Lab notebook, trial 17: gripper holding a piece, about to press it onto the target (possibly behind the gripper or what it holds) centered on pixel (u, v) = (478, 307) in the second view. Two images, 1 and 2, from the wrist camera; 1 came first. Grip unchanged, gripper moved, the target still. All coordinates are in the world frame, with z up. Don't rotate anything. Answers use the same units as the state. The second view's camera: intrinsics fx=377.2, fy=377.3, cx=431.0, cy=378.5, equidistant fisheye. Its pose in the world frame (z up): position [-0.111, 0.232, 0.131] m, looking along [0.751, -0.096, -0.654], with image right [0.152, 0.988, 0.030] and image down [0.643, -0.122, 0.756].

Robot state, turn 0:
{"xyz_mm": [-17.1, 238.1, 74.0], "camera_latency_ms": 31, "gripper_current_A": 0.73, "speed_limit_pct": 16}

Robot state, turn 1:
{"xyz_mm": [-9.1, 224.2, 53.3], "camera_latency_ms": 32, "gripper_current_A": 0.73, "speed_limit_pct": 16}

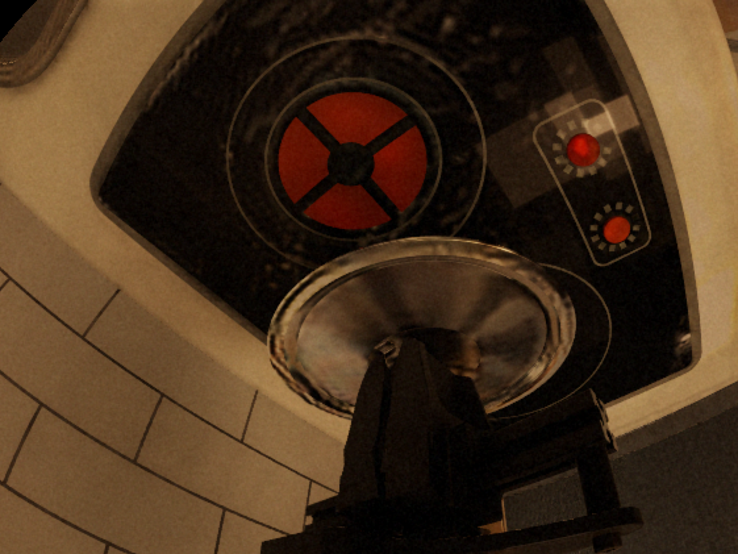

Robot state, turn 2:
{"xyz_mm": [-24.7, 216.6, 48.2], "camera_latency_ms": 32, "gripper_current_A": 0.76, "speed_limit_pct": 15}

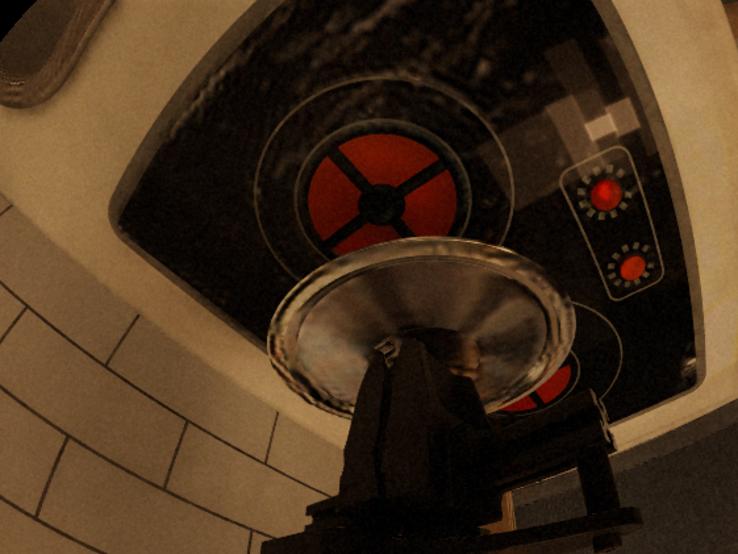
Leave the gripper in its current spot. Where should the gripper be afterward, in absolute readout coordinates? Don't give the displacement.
[-24.7, 216.6, 48.2]
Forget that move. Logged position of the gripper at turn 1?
[-9.1, 224.2, 53.3]
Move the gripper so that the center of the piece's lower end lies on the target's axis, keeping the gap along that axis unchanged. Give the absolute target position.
[-13.1, 238.0, 48.2]
